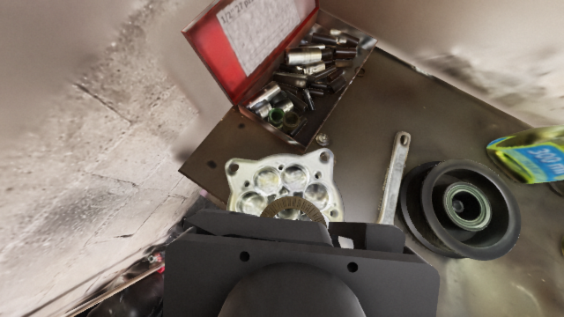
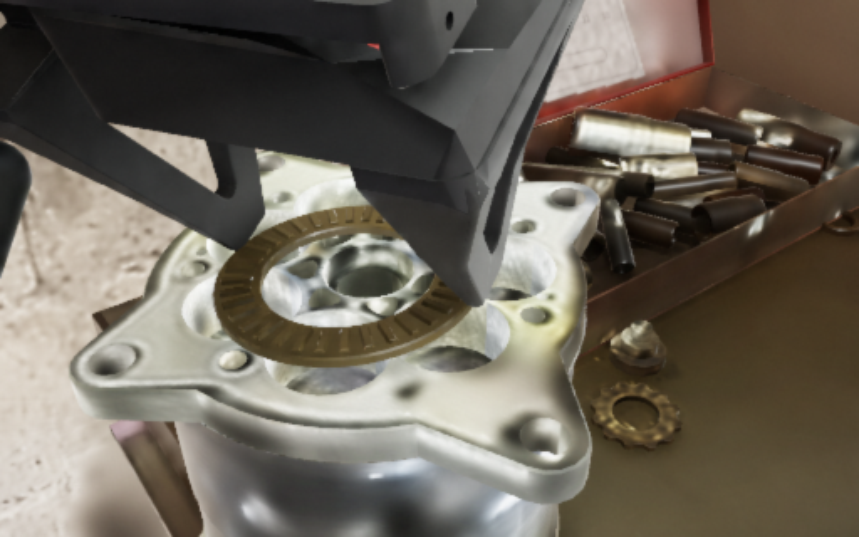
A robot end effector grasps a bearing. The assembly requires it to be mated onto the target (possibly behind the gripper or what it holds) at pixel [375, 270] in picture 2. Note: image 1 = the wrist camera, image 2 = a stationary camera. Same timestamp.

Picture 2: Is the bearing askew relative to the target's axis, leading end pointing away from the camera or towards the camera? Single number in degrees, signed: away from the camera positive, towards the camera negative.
-1.8
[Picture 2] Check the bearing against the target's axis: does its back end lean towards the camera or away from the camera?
Away
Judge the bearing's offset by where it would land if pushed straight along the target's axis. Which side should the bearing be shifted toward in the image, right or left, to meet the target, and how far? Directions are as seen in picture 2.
Right, 7 mm
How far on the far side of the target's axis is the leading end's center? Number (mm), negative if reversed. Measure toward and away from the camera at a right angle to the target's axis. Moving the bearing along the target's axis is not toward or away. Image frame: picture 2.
-20
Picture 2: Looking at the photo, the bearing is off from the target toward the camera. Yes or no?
Yes
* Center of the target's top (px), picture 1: [288, 209]
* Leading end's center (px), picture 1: [291, 232]
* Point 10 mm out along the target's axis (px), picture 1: [288, 209]
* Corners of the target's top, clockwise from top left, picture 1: [223, 159], [335, 146], [361, 266], [229, 287]
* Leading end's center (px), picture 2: [348, 279]
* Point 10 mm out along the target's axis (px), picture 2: [374, 240]
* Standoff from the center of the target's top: 12 mm
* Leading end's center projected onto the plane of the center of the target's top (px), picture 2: [351, 316]
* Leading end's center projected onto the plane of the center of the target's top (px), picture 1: [290, 231]
